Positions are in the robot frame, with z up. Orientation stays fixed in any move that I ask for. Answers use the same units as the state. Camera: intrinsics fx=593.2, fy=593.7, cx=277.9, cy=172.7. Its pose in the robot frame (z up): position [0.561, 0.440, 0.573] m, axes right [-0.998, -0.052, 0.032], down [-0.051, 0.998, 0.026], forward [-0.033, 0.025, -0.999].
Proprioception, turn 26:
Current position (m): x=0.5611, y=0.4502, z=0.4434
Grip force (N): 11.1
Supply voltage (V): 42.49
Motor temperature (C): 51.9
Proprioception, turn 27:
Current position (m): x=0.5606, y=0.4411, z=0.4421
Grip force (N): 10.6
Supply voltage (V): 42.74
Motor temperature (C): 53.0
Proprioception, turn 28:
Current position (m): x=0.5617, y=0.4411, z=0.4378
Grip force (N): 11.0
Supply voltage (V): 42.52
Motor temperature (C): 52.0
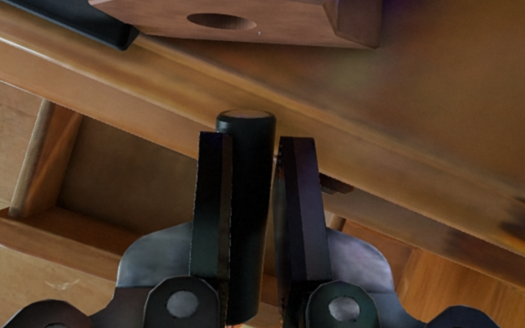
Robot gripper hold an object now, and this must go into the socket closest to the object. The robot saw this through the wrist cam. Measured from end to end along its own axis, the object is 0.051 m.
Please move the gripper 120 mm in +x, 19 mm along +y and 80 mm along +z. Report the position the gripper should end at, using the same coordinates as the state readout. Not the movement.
x=0.6817, y=0.4601, z=0.5178
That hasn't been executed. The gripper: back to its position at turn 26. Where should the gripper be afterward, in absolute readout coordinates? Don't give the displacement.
x=0.5611, y=0.4502, z=0.4434
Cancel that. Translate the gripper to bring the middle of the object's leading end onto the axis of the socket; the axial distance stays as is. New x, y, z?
x=0.5681, y=0.4411, z=0.4399
